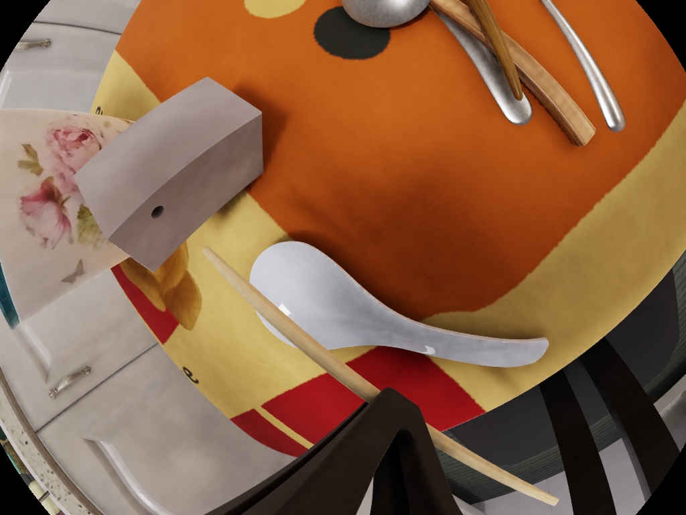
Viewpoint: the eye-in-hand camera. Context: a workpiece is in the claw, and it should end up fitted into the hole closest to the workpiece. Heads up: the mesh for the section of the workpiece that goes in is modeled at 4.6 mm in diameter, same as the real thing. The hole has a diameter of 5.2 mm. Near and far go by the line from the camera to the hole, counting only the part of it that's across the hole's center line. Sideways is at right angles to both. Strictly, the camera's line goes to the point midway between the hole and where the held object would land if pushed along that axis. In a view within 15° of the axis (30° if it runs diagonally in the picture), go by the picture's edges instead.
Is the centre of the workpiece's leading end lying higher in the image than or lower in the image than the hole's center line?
higher
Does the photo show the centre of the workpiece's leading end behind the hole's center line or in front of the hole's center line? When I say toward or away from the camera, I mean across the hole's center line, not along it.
behind
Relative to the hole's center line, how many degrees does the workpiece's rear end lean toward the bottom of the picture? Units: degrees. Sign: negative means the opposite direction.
0
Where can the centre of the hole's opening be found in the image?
(157, 212)
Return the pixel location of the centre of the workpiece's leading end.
(204, 248)
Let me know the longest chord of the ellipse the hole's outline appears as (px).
15
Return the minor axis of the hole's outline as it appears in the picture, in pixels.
9
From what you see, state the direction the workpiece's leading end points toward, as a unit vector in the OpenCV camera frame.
[-0.76, -0.65, 0.04]
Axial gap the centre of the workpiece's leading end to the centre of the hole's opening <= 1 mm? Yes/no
no
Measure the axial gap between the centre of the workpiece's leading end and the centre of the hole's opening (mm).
22
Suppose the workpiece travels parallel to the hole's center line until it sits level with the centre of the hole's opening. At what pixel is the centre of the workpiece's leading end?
(168, 207)
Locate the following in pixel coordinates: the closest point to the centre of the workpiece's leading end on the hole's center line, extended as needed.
(194, 254)
